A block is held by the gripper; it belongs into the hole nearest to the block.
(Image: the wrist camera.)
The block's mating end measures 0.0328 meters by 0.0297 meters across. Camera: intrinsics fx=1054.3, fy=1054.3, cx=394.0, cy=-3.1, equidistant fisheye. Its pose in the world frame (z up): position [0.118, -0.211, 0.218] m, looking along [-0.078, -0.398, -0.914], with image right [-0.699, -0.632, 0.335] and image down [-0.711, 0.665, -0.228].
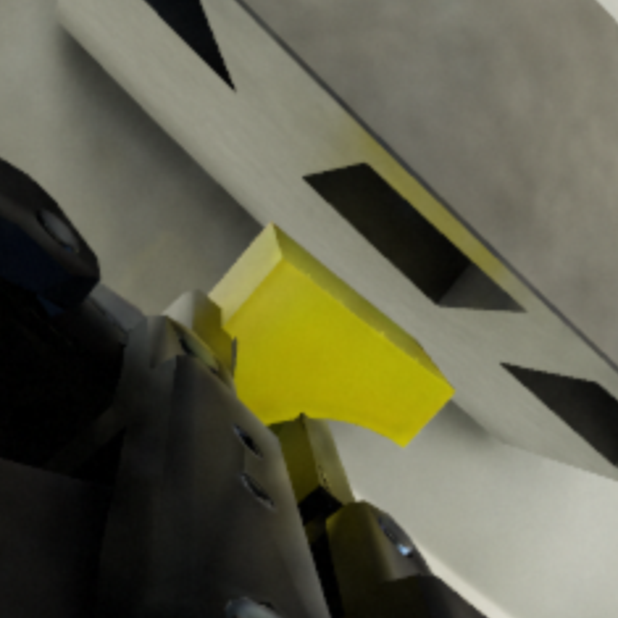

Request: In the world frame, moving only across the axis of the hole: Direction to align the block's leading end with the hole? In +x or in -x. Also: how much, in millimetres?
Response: +x, 0.7 mm
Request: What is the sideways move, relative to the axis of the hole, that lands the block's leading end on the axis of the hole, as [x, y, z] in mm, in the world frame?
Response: [0.7, 0.0, 1.9]
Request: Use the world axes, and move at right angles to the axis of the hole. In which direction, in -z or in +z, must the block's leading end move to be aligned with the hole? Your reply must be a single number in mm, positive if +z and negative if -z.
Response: 1.9
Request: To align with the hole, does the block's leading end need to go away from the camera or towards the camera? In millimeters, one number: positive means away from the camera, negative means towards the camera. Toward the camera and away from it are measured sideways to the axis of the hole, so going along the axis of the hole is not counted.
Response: -2.0
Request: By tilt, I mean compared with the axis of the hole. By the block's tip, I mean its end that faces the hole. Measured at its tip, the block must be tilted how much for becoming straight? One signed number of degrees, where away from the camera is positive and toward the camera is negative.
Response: +16°
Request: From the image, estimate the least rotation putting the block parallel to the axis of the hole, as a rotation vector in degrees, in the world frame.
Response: [15, 0, -4]
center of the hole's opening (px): (406, 241)
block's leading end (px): (358, 298)
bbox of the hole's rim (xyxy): [300, 157, 530, 314]
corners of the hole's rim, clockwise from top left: (300, 176), (366, 157), (530, 314), (437, 306)
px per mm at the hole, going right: 7.0
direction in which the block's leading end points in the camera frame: [0.65, -0.75, 0.14]
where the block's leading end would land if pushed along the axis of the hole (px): (404, 244)
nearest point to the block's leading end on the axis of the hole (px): (359, 295)
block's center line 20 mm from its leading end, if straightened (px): (265, 403)
